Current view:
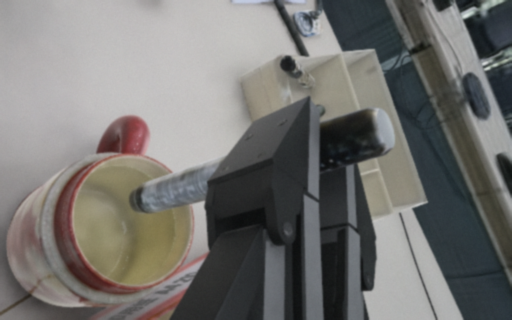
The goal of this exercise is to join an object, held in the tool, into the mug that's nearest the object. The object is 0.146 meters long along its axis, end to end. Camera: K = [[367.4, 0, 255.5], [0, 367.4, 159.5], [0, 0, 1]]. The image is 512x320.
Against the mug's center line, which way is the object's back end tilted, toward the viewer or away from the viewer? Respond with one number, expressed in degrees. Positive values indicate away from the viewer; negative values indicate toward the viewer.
1.0
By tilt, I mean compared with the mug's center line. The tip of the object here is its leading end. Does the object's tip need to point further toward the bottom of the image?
Yes
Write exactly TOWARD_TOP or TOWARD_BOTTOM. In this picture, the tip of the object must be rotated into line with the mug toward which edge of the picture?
TOWARD_BOTTOM
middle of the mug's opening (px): [139, 218]
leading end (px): [139, 200]
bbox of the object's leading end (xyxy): [127, 187, 151, 213]
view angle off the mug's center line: 30.6°
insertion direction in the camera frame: [-0.71, 0.29, 0.64]
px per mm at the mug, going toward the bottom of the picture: 1.7
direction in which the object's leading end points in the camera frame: [-0.74, 0.23, 0.63]
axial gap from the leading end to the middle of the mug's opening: 4.2 mm
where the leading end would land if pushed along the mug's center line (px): [136, 202]
